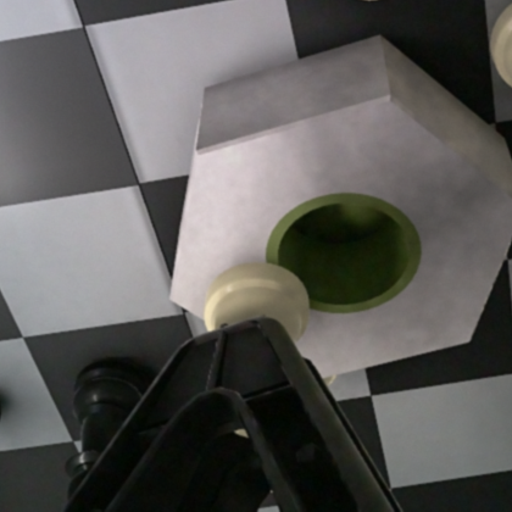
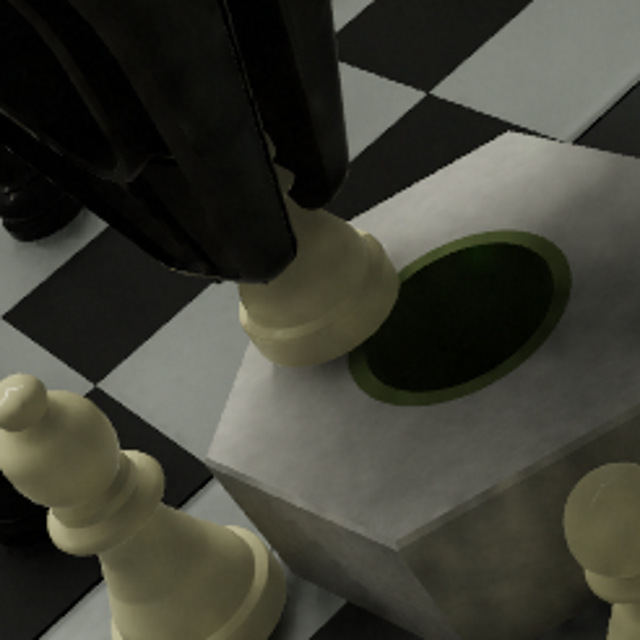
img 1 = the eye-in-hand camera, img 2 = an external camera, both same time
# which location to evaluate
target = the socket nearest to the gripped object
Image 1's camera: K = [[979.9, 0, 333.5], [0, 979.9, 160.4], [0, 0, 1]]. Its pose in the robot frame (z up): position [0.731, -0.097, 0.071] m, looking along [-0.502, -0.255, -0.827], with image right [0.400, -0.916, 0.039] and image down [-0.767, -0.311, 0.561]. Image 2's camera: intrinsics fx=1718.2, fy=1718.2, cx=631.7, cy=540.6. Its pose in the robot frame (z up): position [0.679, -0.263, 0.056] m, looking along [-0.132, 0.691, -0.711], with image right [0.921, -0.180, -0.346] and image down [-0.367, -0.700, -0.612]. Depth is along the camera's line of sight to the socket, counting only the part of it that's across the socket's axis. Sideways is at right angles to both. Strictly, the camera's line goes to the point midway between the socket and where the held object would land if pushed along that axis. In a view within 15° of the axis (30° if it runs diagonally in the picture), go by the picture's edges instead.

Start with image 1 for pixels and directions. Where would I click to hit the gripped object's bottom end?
(257, 300)
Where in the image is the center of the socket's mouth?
(343, 255)
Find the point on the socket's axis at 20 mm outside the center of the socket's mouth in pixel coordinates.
(351, 358)
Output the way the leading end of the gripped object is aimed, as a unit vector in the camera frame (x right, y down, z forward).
[-0.04, -0.56, 0.83]
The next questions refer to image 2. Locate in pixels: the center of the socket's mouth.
(457, 315)
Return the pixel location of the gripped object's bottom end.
(328, 311)
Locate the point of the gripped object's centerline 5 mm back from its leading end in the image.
(303, 273)
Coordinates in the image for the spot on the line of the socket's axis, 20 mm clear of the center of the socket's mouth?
(356, 143)
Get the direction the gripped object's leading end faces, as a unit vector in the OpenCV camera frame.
[0.34, 0.62, 0.71]
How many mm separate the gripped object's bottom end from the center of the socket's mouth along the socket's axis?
0.0 mm
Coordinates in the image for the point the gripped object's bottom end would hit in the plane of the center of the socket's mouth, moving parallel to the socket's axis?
(329, 311)
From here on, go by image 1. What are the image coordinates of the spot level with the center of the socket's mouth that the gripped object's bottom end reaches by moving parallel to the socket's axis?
(257, 300)
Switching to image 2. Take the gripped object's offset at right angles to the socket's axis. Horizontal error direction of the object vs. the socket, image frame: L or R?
L
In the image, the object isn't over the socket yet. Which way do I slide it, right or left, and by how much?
Right, 9.9 mm
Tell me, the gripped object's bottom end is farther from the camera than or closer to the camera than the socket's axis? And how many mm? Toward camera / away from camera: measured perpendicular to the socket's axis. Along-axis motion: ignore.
farther, 11.2 mm
